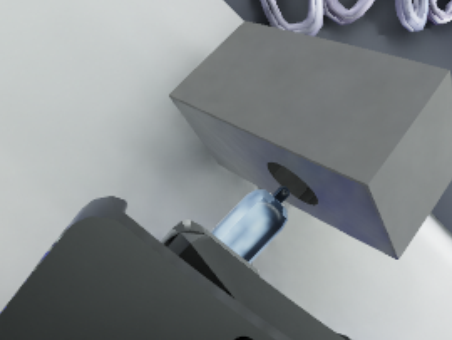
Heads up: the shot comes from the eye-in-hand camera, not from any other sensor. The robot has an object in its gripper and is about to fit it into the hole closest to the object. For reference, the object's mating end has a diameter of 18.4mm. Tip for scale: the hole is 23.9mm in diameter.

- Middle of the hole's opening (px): (292, 184)
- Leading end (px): (287, 188)
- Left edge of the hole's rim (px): (267, 163)
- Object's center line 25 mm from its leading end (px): (240, 237)
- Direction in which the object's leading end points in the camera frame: [0.69, -0.71, 0.15]
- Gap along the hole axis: 3 mm
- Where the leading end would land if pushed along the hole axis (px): (292, 182)
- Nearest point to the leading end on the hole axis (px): (287, 189)
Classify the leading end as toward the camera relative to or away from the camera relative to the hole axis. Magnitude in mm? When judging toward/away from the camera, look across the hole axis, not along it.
Unclear from this view: somewhere between 3 mm toward and 7 mm away. A closer look or another angle would help.
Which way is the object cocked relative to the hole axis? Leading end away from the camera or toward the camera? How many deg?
Toward, 13 deg
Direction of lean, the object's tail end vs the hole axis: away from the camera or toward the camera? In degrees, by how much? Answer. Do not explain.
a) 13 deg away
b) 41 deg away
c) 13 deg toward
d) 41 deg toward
a
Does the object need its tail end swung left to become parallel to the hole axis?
No
